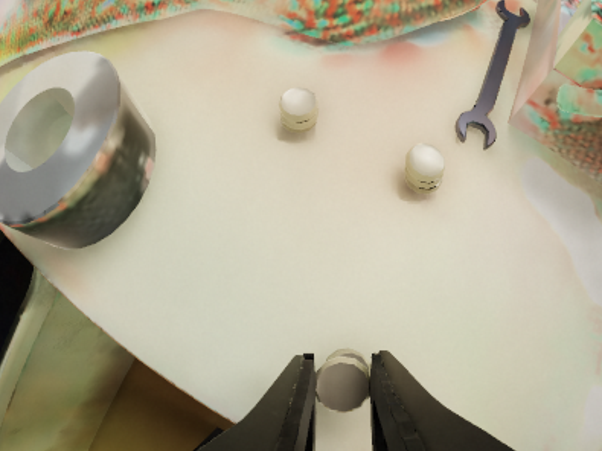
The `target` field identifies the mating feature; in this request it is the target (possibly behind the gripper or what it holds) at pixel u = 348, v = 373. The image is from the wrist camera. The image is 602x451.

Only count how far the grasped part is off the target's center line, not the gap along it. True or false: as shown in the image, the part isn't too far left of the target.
False
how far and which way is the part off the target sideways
3.9 mm left
